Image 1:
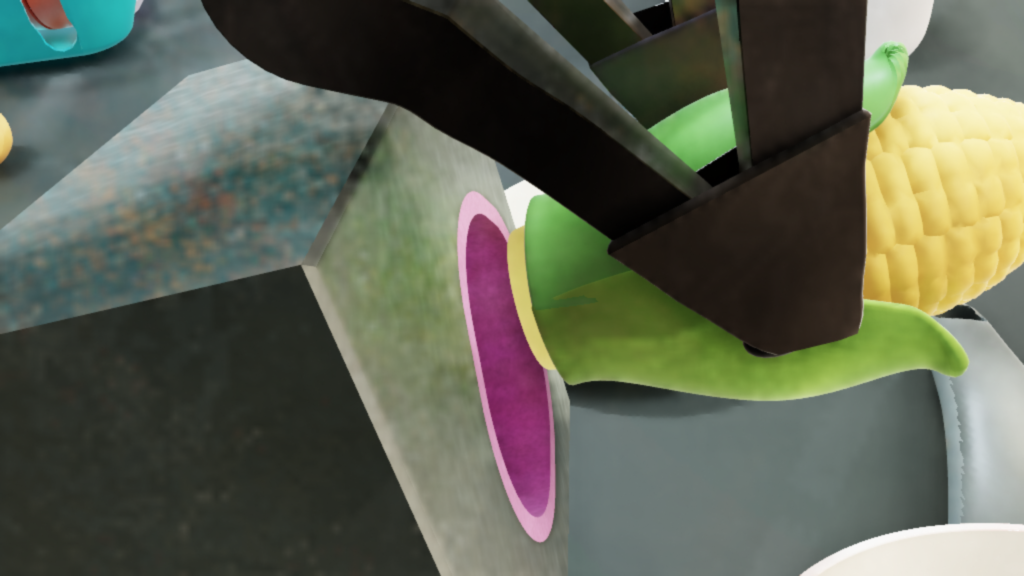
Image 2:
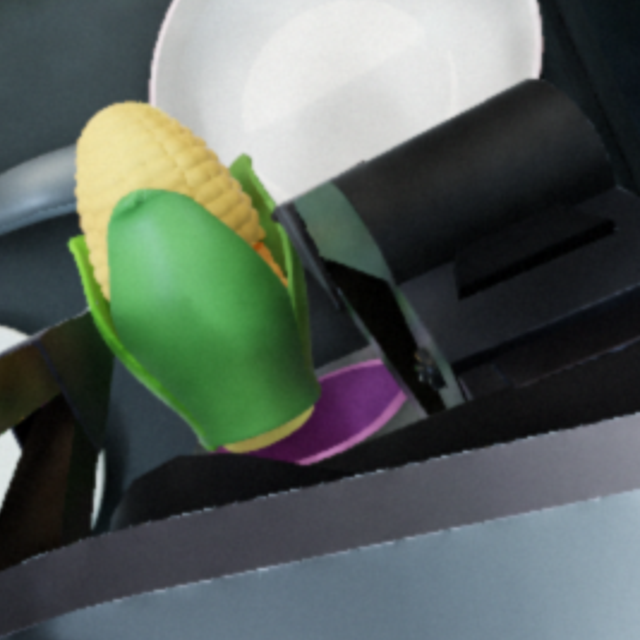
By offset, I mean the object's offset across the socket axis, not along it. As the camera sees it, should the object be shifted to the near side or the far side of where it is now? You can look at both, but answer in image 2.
the far side
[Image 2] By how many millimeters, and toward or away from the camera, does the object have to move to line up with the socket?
3.0 mm away from the camera.
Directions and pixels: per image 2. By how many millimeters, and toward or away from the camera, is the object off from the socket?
3.0 mm toward the camera.
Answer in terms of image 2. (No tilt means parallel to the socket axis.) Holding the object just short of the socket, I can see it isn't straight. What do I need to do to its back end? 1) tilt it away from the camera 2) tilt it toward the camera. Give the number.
1
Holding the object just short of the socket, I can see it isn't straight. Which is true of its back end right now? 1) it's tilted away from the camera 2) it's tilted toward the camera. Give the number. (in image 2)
2
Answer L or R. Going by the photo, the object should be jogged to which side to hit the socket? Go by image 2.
R
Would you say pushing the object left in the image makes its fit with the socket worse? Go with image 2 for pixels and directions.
Yes
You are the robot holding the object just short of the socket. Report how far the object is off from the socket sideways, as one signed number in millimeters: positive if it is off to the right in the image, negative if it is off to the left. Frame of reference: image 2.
-9.7 mm
